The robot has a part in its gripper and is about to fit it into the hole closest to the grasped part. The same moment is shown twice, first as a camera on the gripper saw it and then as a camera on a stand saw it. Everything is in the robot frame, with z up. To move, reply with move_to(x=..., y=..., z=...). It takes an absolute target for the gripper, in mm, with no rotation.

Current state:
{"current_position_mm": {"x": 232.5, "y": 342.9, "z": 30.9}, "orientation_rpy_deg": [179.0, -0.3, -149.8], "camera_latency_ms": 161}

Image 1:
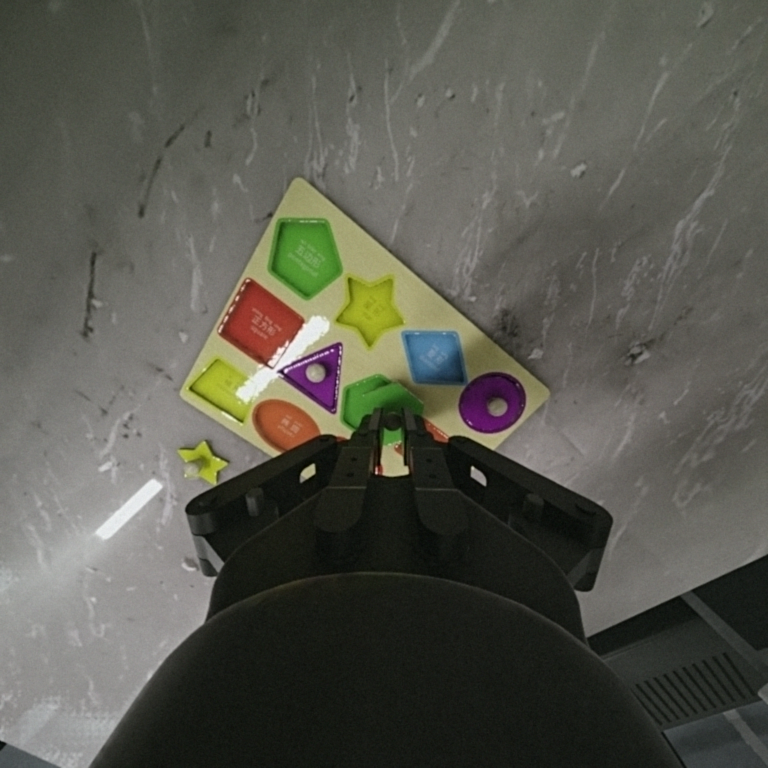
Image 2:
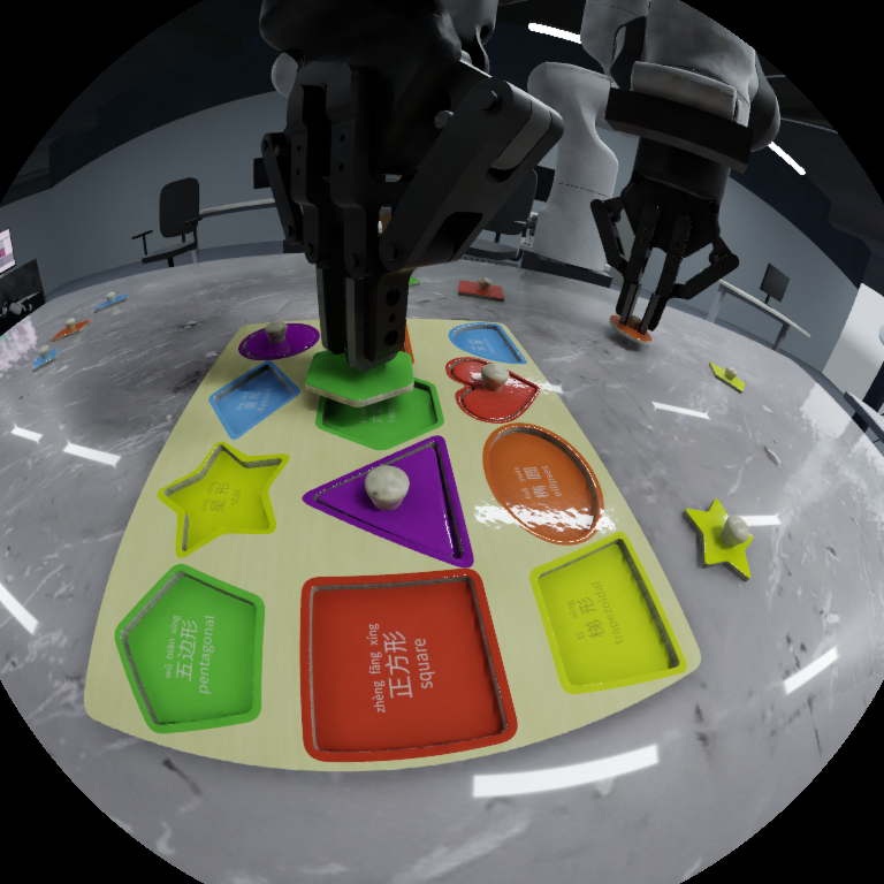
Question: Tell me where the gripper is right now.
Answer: {"x": 232.5, "y": 342.9, "z": 30.9}
